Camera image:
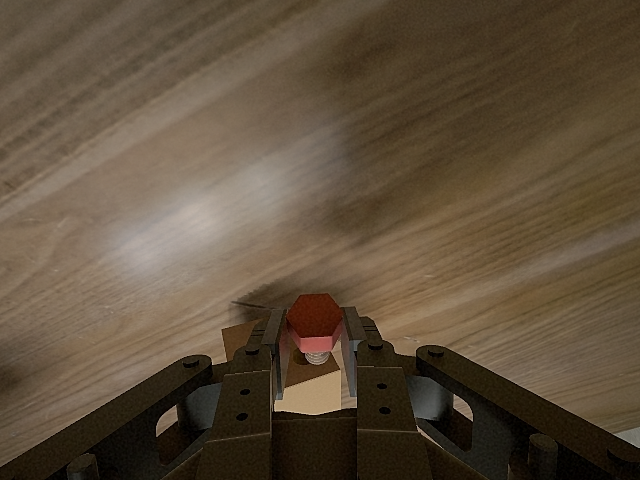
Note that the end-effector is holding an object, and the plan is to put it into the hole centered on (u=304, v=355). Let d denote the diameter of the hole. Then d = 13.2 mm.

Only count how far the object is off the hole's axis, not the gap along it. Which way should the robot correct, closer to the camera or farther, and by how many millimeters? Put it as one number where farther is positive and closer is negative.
+11 mm
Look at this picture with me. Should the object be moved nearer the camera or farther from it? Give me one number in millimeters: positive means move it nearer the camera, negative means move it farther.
-11 mm
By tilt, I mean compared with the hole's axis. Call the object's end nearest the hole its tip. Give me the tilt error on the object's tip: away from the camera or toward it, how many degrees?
Away from the camera, 14°
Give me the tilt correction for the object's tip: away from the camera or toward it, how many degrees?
Toward the camera, 14°
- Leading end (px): (317, 353)
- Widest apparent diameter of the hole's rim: 25 px
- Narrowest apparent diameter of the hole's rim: 19 px
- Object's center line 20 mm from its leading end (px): (315, 331)
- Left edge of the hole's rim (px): (291, 356)
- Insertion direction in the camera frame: [0.03, 0.87, 0.49]
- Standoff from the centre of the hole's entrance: 13 mm
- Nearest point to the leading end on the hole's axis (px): (302, 337)
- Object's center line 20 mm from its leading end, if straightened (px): (316, 323)
